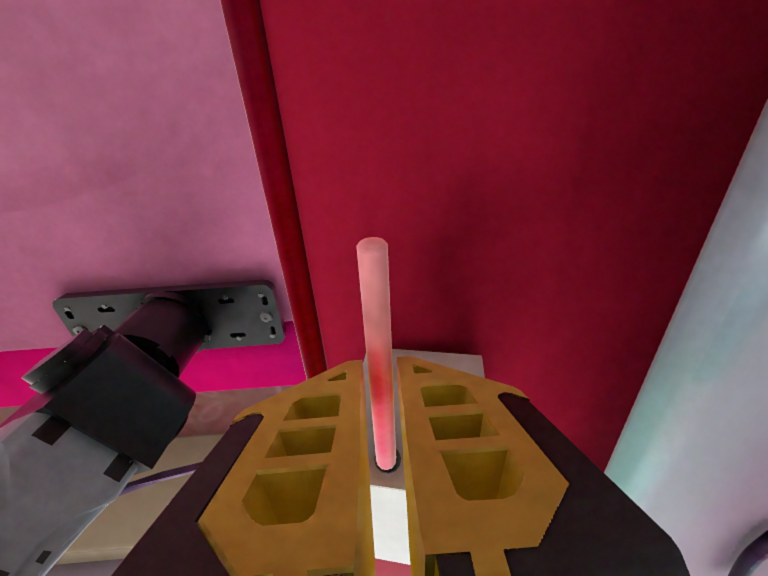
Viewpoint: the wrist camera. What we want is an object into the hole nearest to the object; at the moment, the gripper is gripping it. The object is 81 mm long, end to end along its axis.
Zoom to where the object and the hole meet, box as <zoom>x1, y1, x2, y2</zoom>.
<zoom>320, 390, 440, 510</zoom>
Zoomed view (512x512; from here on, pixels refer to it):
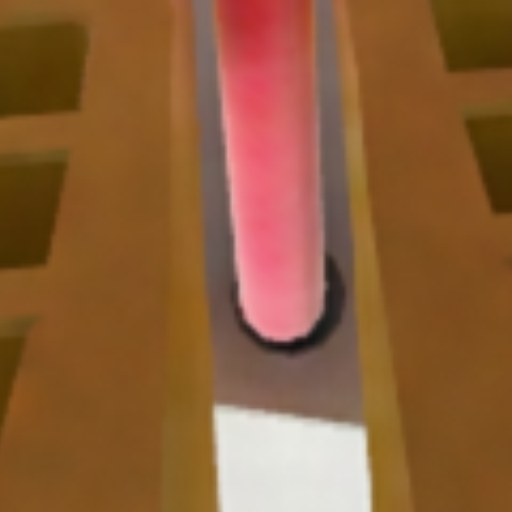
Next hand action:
Shift the object 2.9 mm away from the camera. Then guide it straight in.
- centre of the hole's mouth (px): (288, 294)
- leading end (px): (282, 298)
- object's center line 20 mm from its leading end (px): (272, 138)
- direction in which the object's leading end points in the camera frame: [0.04, 0.86, 0.50]
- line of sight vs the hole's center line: 32°
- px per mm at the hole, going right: 11.8
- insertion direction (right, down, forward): [0.05, 0.86, 0.50]
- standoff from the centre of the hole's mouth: 4.1 mm
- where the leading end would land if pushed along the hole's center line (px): (285, 327)
